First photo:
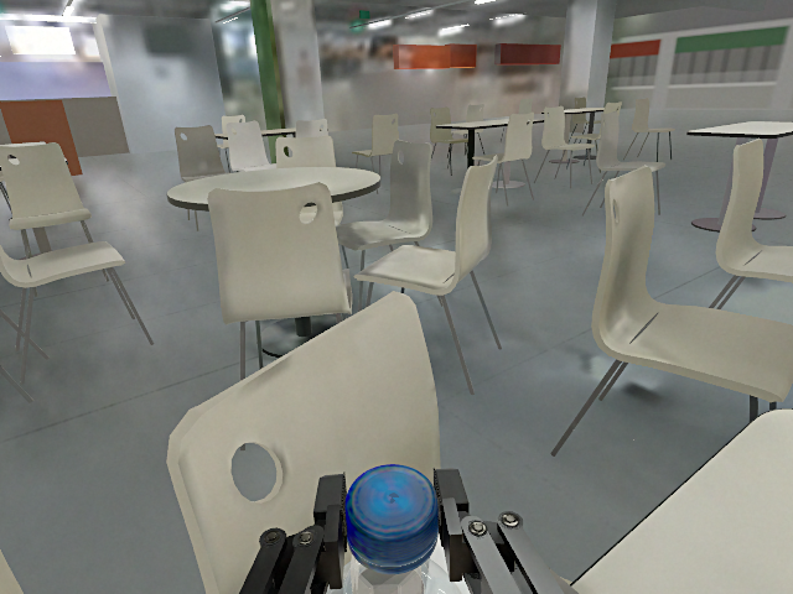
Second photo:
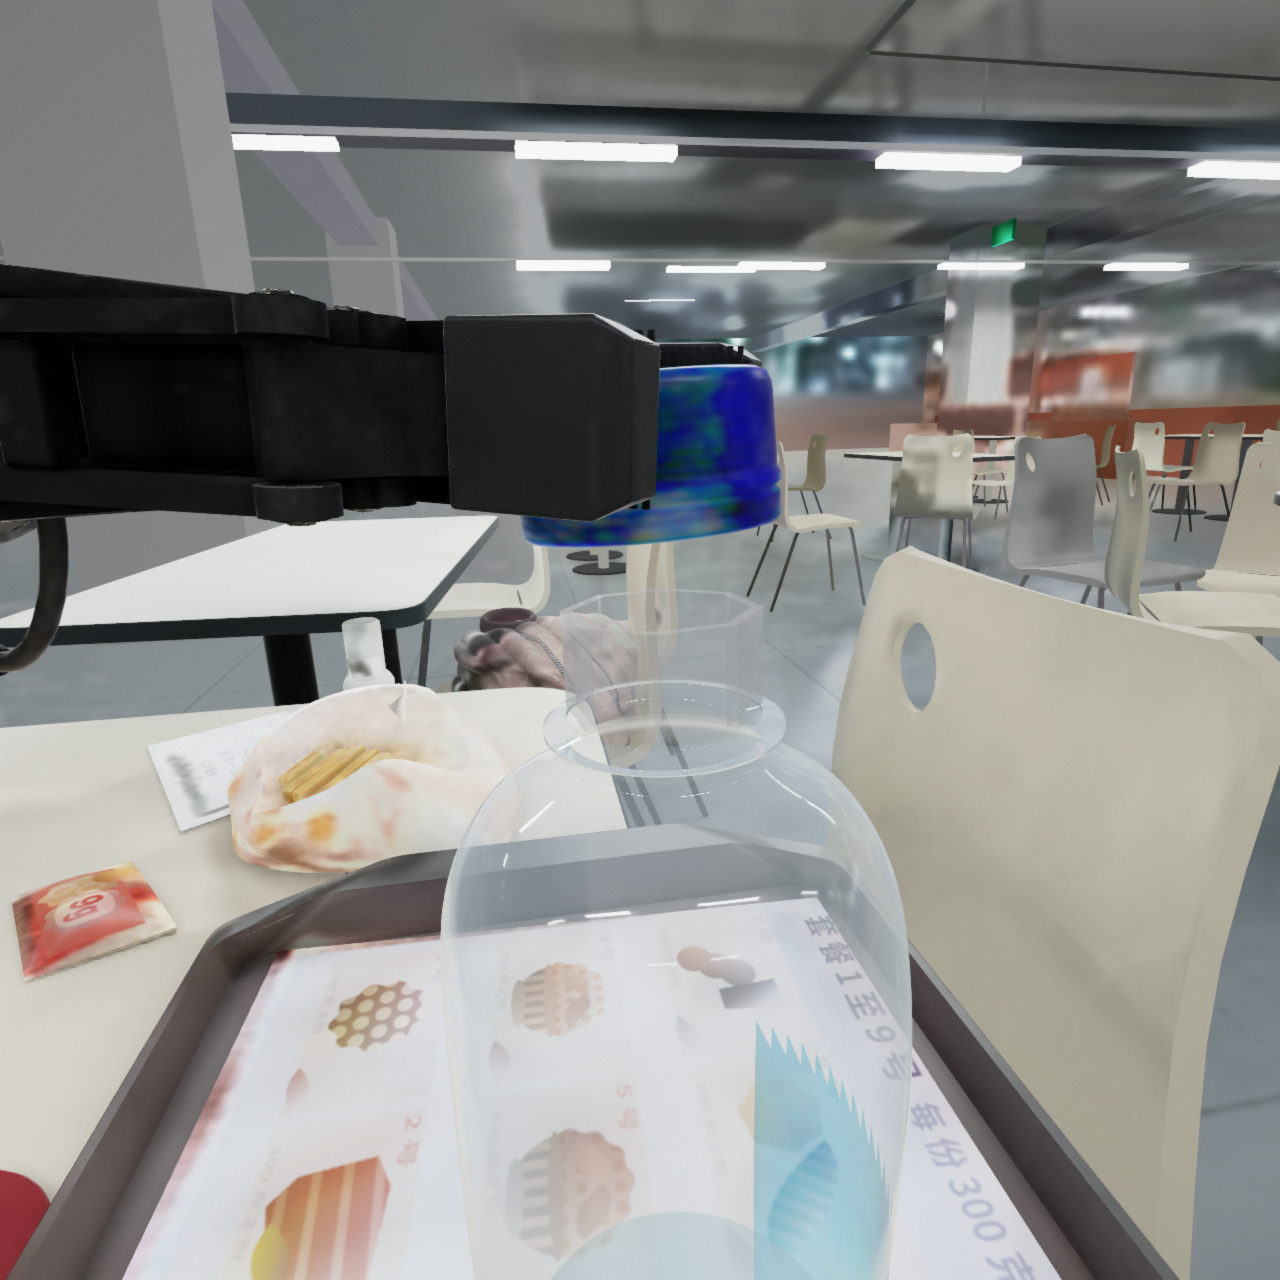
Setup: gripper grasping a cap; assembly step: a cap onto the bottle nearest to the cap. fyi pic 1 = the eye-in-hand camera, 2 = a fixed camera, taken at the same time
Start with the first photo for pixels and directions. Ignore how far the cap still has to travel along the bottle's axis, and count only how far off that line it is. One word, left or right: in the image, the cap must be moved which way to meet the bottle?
left

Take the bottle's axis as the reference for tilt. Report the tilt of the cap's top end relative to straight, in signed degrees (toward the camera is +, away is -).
+3°

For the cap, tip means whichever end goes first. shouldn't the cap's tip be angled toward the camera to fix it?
yes

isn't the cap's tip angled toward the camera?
no
